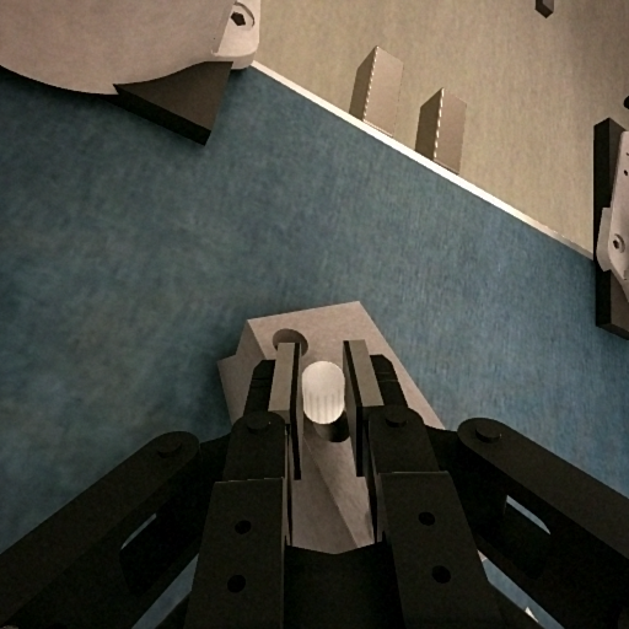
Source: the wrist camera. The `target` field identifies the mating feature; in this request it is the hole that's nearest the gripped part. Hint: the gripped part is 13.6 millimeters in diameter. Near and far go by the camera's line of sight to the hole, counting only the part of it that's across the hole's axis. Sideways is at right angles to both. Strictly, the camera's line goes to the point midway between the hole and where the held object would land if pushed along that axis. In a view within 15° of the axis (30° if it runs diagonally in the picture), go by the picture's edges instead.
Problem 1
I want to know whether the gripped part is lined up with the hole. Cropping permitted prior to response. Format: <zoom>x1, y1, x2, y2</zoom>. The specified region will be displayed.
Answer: <zoom>260, 340, 390, 470</zoom>
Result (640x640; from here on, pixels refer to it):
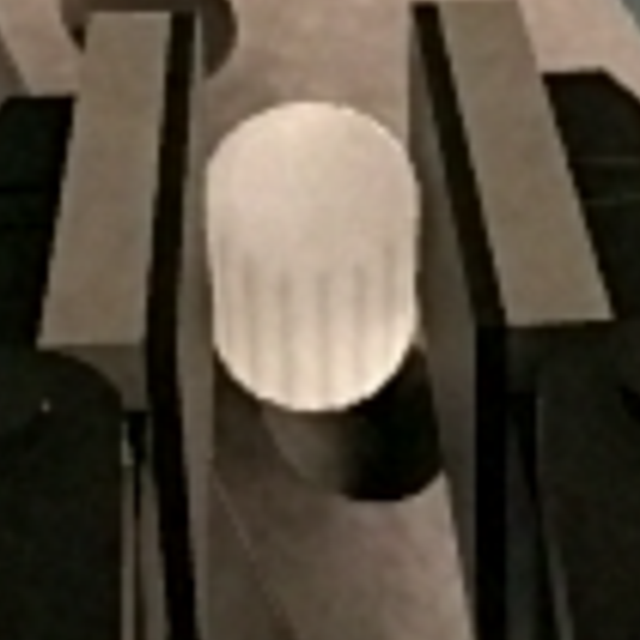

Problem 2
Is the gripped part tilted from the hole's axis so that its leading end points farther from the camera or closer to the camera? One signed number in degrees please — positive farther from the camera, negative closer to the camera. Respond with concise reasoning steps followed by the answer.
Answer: Leading end at [312, 329]
10 mm back along its center line: [310, 251]
If it were straight, that would be at [361, 253]
The difference has a component of 21.6 px closer to the camera
At about 12.04 px/mm, that's 21.6 / 12.04 = 1.8 mm
Its tail end leans asin(1.8 / 10) = 10° that way, so its leading end points farther from the camera
Final answer: 10

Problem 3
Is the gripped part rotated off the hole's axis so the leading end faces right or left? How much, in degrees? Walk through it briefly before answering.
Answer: Leading end at [312, 329]
10 mm back along its center line: [310, 251]
If it were straight, that would be at [361, 253]
The difference has a component of 42.9 px left
At about 15.37 px/mm, that's 42.9 / 15.37 = 2.8 mm
Its tail end leans asin(2.8 / 10) = 16° that way, so its leading end points right
Final answer: 16° right
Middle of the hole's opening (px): [359, 406]
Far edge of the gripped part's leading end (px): [357, 255]
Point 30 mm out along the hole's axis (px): [527, 167]
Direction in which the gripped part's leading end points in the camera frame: [0.03, 0.67, 0.74]
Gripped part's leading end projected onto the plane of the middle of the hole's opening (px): [292, 360]
